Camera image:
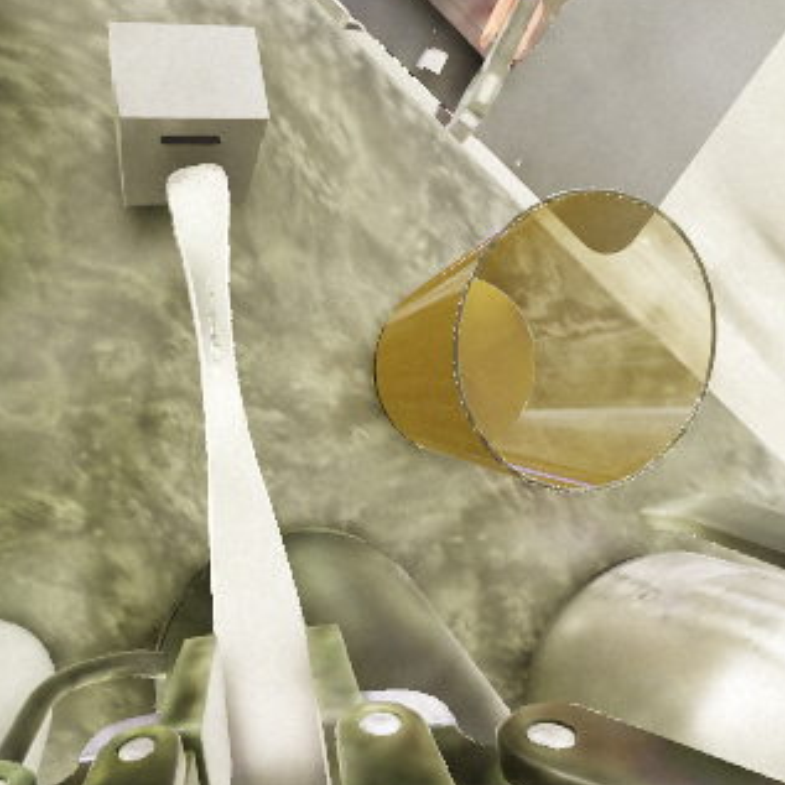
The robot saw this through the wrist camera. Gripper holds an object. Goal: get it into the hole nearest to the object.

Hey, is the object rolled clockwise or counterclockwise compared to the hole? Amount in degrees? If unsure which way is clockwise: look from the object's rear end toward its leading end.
Counterclockwise, 14°
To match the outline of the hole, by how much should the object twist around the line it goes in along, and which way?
Clockwise, 14°.
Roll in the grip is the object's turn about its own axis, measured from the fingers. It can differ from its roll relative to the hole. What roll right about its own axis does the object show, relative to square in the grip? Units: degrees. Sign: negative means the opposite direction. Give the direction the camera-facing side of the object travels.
0
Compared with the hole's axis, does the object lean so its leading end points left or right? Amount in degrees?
0°
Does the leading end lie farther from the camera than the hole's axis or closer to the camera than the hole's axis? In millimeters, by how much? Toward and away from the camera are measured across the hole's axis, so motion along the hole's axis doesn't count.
Closer, 3 mm
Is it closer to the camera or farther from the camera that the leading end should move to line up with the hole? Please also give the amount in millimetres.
Farther, 3 mm
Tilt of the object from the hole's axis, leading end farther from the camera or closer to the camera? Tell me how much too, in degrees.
Farther, 20°
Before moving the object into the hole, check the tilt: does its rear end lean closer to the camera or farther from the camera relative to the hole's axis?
Closer
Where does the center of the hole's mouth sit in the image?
(191, 140)
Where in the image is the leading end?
(194, 168)
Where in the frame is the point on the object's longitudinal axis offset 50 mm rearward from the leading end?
(206, 263)
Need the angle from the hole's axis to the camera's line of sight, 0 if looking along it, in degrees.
49°
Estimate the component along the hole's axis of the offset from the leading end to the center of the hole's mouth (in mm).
14 mm
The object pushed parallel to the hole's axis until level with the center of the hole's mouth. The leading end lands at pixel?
(189, 134)
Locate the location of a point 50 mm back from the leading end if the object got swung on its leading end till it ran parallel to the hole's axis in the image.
(212, 298)
